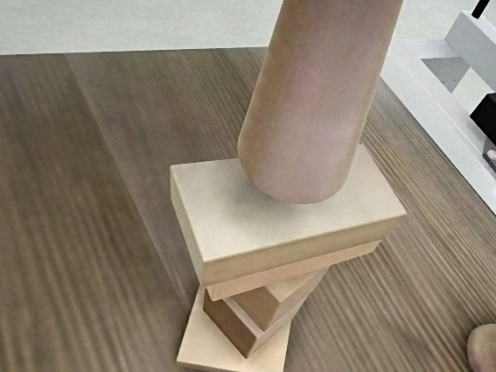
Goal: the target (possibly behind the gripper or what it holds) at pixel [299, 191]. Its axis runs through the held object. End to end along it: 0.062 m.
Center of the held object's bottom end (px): (295, 157)
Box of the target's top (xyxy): [168, 143, 409, 262]
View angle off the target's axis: 43°
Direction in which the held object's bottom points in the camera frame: [-0.18, 0.37, 0.91]
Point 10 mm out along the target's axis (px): (310, 165)
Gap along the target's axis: 20 mm
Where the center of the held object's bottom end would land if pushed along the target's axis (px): (275, 214)
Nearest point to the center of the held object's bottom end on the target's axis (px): (323, 133)
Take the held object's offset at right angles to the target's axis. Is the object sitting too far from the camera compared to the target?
No
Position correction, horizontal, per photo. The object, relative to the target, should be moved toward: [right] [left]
Right
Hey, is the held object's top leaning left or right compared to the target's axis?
Left
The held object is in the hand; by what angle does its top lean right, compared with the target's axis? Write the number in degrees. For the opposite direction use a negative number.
-4
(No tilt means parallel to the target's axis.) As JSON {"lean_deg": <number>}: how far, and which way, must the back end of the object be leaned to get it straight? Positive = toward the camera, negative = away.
{"lean_deg": -11}
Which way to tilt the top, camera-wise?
Away from the camera.
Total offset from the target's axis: 11 mm
